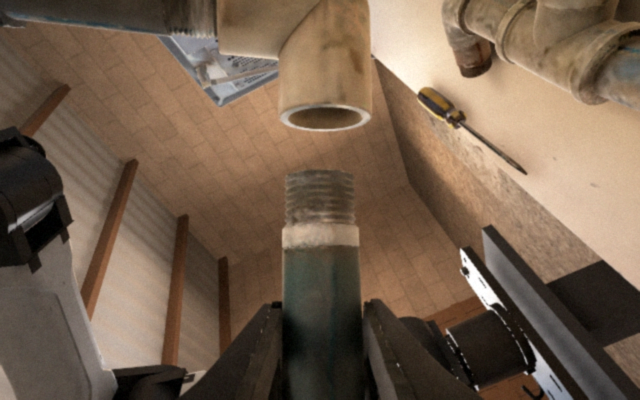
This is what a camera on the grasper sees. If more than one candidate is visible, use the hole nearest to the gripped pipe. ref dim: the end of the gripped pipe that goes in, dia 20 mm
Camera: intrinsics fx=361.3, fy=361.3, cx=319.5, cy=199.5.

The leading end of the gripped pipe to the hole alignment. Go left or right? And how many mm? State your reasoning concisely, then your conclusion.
Leading end at x=319, y=178, hole at x=325, y=119
Gap along the axis ≈ 17.6 mm
Pushed straight in, it lands at x=319, y=117
Its miss has a component of 6.2 px left
Scale that way ≈ 3.42 px/mm
Offset = 6.2 / 3.42 = 1.8 mm
=> 1.8 mm right

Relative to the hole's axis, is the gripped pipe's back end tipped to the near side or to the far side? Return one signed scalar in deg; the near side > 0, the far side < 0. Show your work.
If it were straight, the gripped pipe would be seen about 82° from end-on
It's seen about 75° from end-on
Its back end leans 82 - 75 = 7° to the near side, so its leading end points to the far side
=> 7

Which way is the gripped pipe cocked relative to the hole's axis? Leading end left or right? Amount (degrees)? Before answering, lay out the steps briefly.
Leading end at x=319, y=178
50 mm back along its center line: x=323, y=364
If it were straight, that would be at x=321, y=357
The difference has a component of 2.0 px right
At about 3.73 px/mm, that's 2.0 / 3.73 = 0.5 mm
Its back end leans asin(0.5 / 50) = 1° that way, so its leading end points left
=> 1° left
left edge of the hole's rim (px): x=289, y=119
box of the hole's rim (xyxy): [289, 107, 360, 129]
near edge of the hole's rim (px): x=325, y=107
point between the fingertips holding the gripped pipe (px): x=322, y=319
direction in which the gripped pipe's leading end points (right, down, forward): [-0.02, -0.98, 0.19]
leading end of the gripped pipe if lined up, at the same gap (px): x=325, y=178
